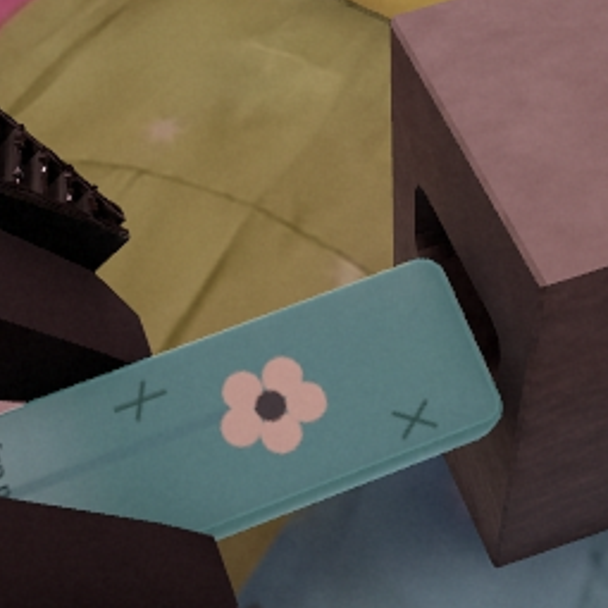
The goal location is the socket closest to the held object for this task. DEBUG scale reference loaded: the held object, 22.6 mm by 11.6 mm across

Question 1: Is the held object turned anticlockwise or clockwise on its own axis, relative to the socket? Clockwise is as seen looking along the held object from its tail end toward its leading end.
clockwise
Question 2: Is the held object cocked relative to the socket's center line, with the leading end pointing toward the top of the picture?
yes
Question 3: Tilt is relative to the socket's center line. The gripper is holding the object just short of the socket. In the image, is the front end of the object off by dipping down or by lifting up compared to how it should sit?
up
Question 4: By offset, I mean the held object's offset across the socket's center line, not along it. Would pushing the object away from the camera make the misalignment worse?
No
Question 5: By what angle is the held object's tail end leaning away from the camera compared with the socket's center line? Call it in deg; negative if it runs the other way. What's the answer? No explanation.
1
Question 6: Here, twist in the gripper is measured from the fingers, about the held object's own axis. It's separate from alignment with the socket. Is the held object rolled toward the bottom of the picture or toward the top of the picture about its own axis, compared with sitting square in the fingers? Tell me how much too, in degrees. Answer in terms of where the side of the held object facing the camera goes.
down, 15 degrees
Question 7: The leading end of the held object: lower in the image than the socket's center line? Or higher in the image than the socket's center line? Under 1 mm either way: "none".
lower
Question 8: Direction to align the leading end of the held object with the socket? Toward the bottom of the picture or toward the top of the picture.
up
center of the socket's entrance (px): (454, 291)
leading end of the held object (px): (468, 341)
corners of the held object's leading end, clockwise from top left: (439, 249), (512, 413), (496, 429), (428, 276)
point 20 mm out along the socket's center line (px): (307, 337)
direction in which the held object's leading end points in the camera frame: [0.93, -0.34, 0.10]
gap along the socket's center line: 0.17 cm
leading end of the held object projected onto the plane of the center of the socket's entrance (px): (480, 337)
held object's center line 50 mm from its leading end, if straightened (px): (76, 467)
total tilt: 3 degrees
